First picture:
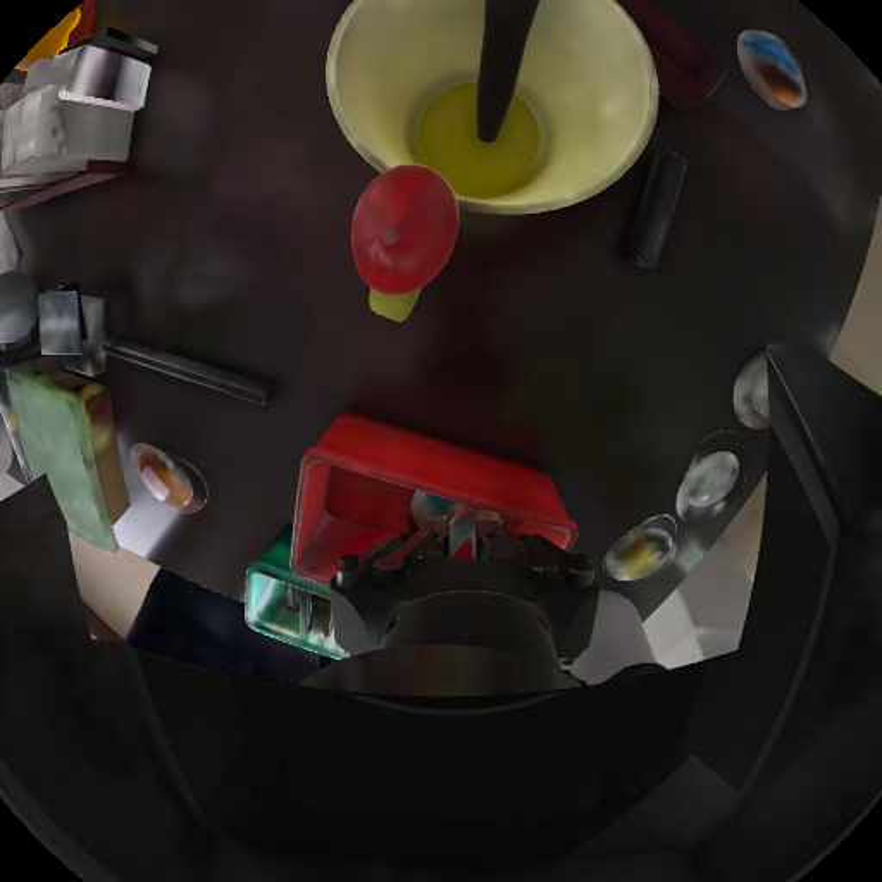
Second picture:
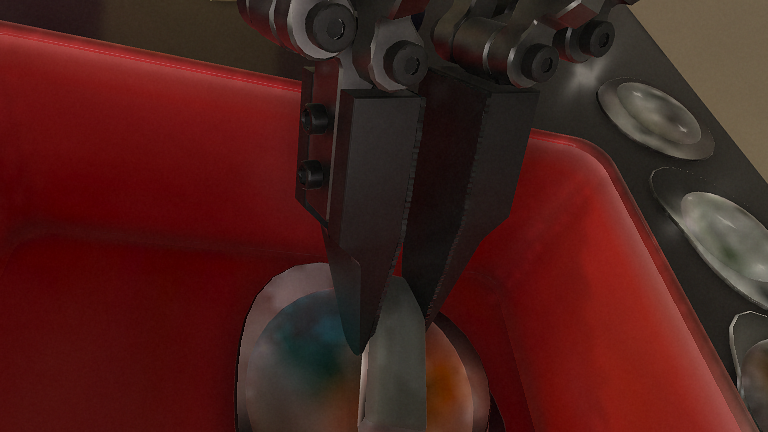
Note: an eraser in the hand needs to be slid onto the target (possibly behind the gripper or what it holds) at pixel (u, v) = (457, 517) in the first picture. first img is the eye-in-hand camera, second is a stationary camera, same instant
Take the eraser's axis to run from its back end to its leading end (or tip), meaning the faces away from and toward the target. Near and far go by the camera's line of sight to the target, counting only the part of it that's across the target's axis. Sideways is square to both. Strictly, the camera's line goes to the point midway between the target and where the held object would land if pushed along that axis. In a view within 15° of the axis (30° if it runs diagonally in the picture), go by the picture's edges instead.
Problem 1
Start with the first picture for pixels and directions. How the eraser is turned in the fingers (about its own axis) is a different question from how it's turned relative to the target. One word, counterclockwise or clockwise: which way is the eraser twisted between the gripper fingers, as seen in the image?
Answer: clockwise

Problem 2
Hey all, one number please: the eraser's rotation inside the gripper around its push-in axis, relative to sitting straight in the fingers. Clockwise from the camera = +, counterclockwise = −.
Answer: 27°

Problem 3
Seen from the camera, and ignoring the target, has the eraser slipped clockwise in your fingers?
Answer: Yes
